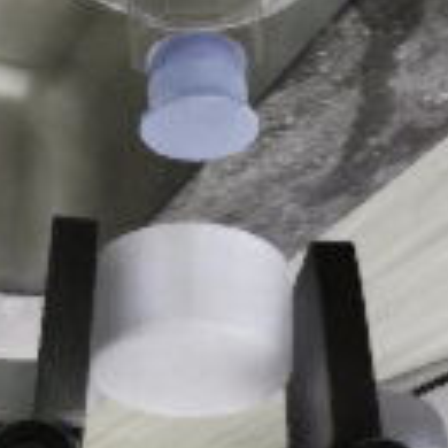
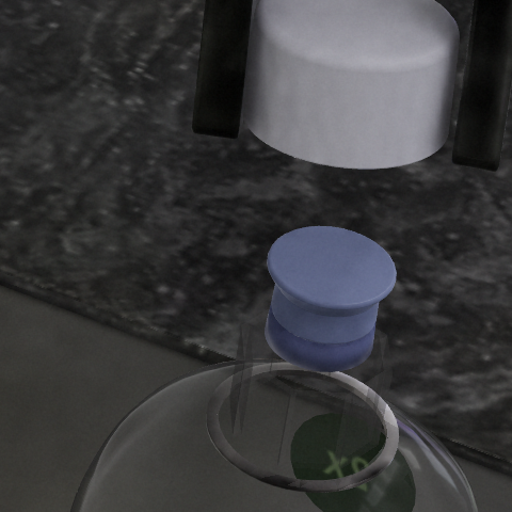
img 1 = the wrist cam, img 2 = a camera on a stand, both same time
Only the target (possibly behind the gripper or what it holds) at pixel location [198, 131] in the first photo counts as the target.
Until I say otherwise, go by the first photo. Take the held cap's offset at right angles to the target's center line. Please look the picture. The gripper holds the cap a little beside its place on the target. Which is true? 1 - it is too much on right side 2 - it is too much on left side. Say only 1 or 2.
2
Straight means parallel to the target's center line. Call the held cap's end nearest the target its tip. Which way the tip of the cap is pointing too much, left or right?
It points too much to the right.
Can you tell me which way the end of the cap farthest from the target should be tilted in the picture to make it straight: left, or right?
Right
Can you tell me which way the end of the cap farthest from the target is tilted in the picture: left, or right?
Left
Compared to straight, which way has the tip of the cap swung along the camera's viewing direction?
Away from the camera
